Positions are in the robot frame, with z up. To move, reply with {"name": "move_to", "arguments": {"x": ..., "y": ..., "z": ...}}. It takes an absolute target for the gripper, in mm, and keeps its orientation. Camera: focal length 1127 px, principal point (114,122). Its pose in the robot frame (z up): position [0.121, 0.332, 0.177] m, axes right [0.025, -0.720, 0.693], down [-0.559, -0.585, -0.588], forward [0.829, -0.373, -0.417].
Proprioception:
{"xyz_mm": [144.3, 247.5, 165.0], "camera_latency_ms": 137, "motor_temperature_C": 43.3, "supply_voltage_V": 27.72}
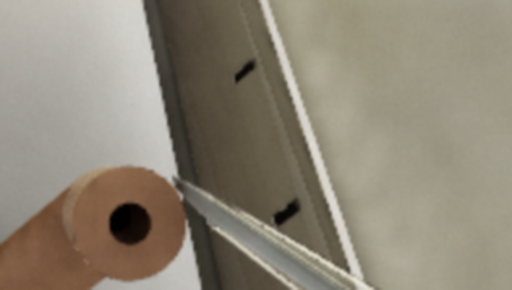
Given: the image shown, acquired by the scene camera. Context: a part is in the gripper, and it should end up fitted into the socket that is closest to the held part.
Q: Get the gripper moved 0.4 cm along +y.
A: {"name": "move_to", "arguments": {"x": 144.3, "y": 251.5, "z": 165.0}}
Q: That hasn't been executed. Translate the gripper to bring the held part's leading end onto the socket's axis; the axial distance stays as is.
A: {"name": "move_to", "arguments": {"x": 140.2, "y": 249.0, "z": 157.5}}
